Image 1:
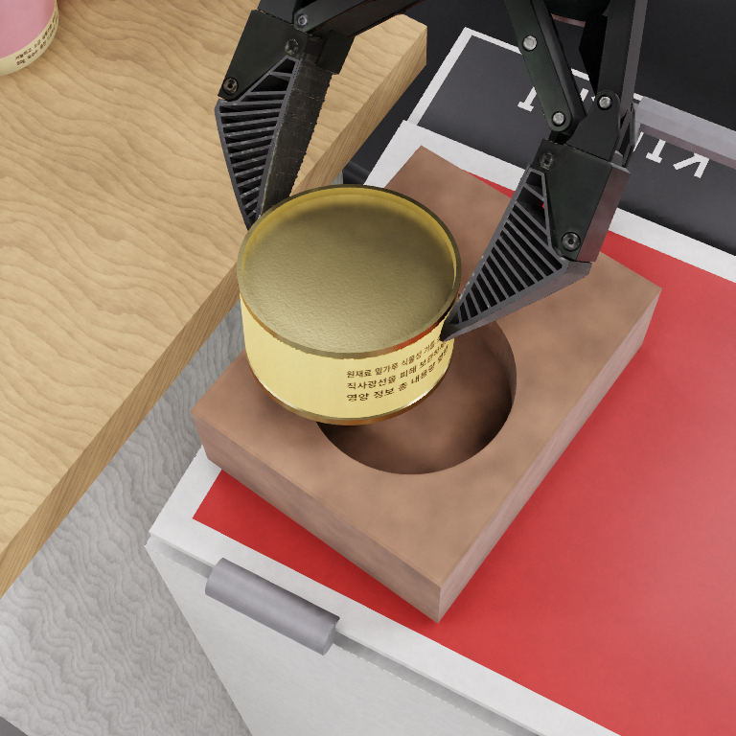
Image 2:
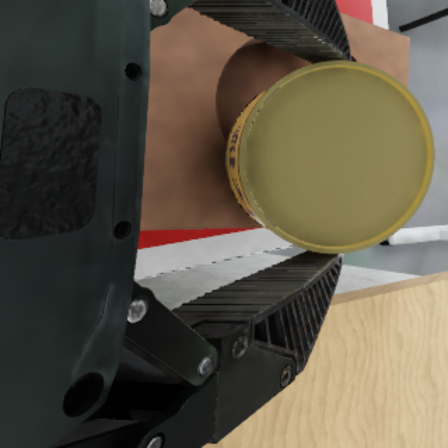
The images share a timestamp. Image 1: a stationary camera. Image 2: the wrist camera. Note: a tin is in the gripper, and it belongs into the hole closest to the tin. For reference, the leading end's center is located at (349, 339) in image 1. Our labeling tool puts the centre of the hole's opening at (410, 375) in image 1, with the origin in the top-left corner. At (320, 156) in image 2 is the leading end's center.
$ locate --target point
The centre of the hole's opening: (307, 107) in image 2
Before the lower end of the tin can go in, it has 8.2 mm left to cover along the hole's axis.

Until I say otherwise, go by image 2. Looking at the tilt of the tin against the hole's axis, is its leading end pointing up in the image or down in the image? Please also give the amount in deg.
up, 1°
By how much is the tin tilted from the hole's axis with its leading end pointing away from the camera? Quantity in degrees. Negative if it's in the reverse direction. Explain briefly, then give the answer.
If it were straight, the tin would be seen about 26° from end-on
It's seen about 15° from end-on
Its tail end leans 26 - 15 = 11° toward the camera, so its leading end points away from the camera
=> +11
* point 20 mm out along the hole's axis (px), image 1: (410, 350)
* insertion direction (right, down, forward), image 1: [0.03, 0.43, 0.90]
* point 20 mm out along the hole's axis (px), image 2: (328, 100)
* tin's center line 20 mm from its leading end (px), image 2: (334, 155)
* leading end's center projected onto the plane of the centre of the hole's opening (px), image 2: (312, 157)
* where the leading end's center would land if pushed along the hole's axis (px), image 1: (350, 349)
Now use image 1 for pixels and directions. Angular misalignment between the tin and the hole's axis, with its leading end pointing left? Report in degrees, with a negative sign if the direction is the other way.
+2
